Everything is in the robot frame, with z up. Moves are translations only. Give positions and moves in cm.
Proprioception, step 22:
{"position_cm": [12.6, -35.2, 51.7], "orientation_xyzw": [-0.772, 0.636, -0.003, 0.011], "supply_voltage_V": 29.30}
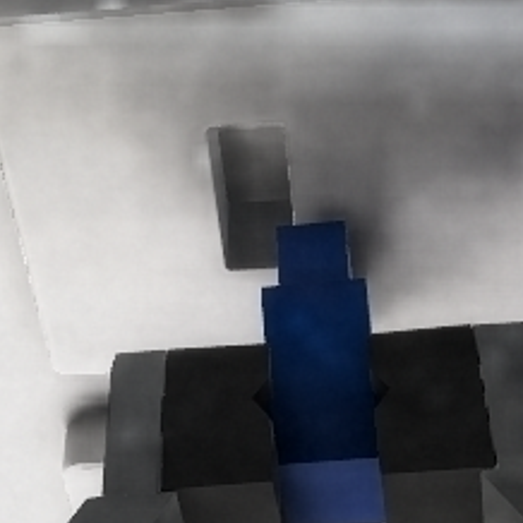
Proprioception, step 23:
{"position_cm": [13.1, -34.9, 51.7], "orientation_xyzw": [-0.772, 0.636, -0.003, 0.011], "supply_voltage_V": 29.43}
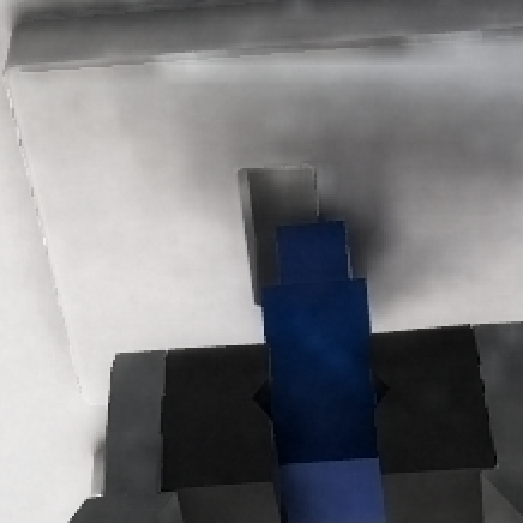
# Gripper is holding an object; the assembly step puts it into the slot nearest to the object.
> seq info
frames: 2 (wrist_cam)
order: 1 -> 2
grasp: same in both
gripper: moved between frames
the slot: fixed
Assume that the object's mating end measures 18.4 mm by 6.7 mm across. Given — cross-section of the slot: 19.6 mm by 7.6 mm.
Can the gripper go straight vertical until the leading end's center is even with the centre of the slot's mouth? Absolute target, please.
[13.1, -34.9, 51.4]
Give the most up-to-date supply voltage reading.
29.43 V
